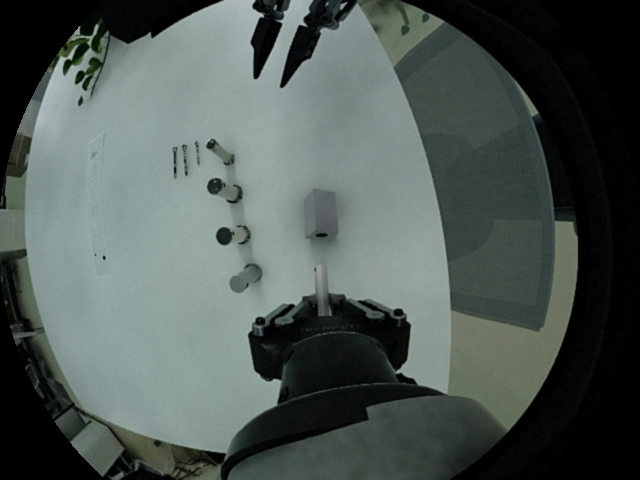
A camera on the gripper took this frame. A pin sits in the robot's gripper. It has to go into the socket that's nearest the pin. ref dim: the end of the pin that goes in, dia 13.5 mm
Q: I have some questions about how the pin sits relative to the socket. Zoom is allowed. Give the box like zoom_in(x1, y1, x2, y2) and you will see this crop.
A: zoom_in(270, 210, 380, 320)
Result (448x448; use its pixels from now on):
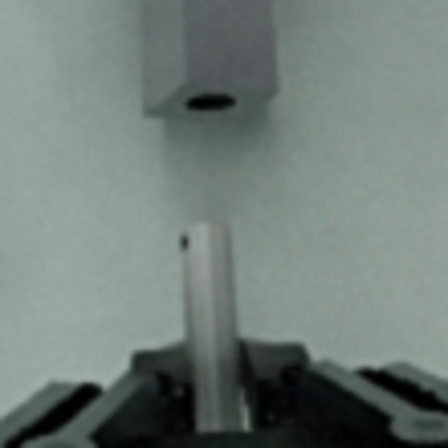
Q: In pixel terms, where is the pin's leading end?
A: (206, 231)
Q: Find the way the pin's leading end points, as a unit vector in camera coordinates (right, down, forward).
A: [-0.05, -0.88, 0.47]
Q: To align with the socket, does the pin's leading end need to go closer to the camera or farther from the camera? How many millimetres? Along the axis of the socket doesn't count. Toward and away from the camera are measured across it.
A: Hard to tell from this view: somewhere between 15.0 mm closer and 0.0 mm. I'd look again from closer, or from another side.
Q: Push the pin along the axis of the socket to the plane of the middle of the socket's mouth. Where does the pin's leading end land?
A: (200, 109)
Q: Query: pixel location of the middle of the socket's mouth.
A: (210, 102)
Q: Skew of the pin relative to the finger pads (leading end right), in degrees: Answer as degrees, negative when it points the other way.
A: 0.2
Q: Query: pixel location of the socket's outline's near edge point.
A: (210, 94)
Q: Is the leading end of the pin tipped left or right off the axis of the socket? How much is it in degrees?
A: 0.7 deg left
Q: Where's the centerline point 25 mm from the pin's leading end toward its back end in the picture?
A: (211, 321)
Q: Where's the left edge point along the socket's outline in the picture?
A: (184, 104)
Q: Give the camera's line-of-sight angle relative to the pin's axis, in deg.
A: 68.7
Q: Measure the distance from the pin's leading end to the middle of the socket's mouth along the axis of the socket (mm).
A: 34.2
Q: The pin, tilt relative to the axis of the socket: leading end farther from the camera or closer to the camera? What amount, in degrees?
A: 10.9 deg farther
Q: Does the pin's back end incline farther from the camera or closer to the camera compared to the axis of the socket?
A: Closer
